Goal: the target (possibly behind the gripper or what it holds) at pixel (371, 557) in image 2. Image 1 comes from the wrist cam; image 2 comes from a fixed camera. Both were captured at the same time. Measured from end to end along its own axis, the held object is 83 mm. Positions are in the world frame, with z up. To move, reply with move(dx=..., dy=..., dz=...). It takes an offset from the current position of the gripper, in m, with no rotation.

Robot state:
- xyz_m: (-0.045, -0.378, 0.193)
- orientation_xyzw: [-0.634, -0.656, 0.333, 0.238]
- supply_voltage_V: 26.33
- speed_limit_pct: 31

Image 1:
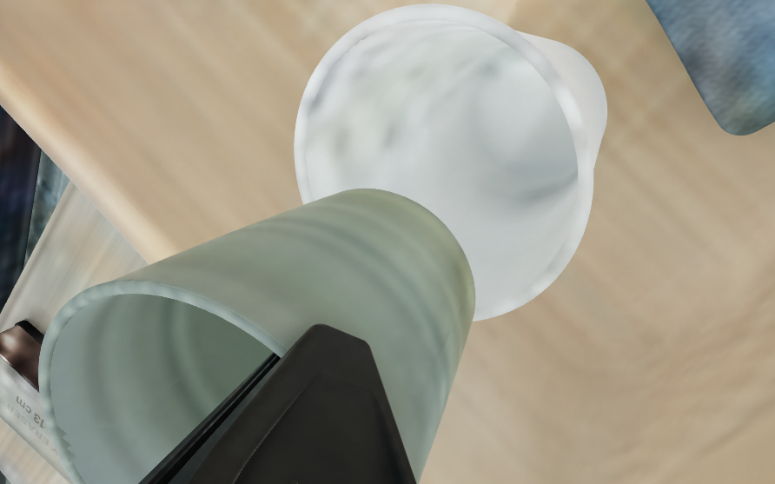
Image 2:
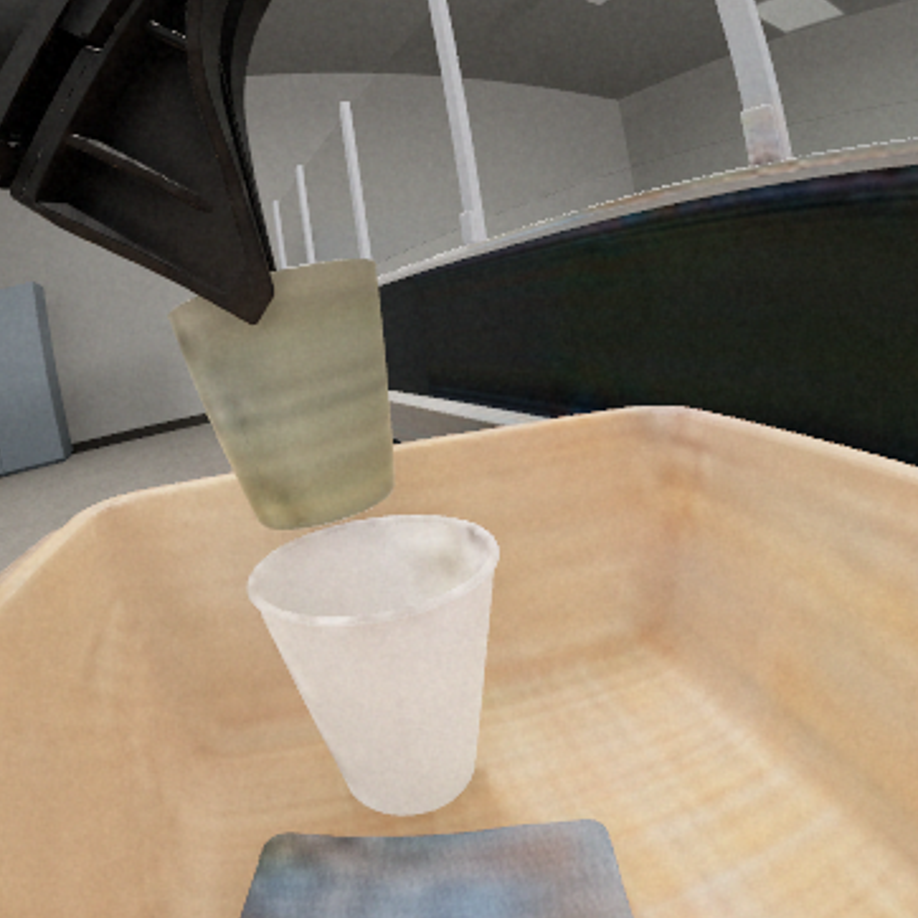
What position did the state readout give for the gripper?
(-0.045, -0.378, 0.193)
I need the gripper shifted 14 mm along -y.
move(dx=0.000, dy=-0.014, dz=0.000)
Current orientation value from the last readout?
[-0.634, -0.656, 0.333, 0.238]
